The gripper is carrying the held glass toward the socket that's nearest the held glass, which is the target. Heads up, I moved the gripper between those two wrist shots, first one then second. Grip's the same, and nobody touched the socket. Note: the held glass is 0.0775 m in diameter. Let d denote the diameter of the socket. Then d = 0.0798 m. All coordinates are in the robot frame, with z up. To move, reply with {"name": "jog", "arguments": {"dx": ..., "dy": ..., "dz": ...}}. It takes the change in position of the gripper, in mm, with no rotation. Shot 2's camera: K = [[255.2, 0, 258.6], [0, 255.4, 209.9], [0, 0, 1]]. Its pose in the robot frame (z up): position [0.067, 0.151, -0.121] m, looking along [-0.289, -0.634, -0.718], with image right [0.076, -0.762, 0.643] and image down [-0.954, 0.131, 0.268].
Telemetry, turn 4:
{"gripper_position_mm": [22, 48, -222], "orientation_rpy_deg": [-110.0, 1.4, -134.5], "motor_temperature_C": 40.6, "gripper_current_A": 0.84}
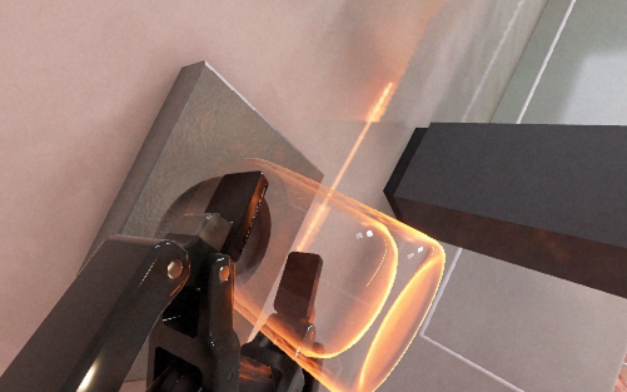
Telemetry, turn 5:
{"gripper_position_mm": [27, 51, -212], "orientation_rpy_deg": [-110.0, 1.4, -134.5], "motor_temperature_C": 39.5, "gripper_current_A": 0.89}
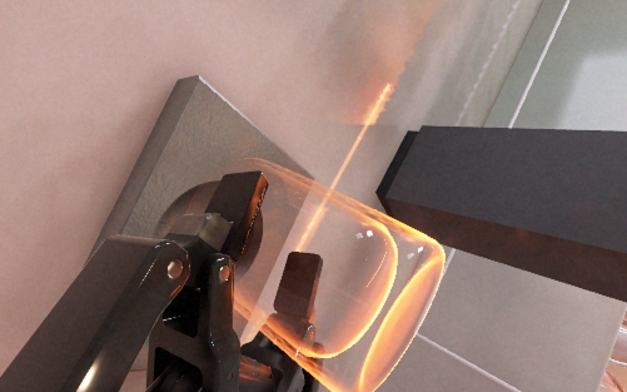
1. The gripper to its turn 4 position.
{"name": "jog", "arguments": {"dx": -5, "dy": -3, "dz": -10}}
